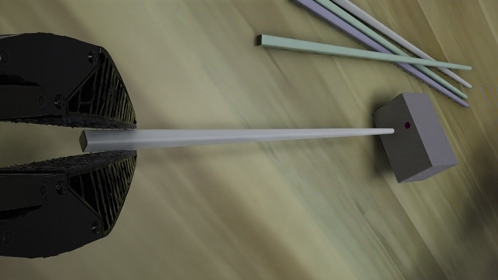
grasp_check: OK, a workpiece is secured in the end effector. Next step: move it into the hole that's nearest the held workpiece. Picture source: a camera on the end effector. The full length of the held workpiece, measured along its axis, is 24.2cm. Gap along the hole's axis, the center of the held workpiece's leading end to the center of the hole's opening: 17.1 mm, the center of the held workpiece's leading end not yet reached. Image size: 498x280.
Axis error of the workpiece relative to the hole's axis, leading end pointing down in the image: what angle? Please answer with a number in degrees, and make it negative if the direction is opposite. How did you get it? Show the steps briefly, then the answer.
Leading end at (392, 130)
50 mm back along its center line: (354, 132)
If it were straight, that would be at (344, 132)
The difference has a component of 0.1 px down in the image
At about 1.39 px/mm, that's 0.1 / 1.39 = 0.1 mm
Its tail end leans asin(0.1 / 50) = 0° that way
Final answer: 0
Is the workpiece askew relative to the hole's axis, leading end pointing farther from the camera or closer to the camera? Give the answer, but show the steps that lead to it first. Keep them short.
If it were straight, the workpiece would be seen about 42° from end-on
It's seen about 31° from end-on
Its tail end leans 42 - 31 = 11° closer to the camera, so its leading end points farther from the camera
Final answer: Farther
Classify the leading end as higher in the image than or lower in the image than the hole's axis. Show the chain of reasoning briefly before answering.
Leading end at (392, 130), hole at (407, 125)
Gap along the axis ≈ 17.1 mm
Pushed straight in, it lands at (407, 130)
Its miss has a component of 5.0 px down in the image
Scale that way ≈ 1.24 px/mm
Offset = 5.0 / 1.24 = 4.0 mm
Final answer: Lower
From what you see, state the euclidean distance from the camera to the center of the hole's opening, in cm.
37.6 cm
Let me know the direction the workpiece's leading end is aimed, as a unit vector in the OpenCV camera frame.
[0.76, -0.03, 0.65]
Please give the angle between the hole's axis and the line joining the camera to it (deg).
40°
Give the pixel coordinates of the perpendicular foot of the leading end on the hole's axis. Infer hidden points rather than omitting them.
(392, 125)
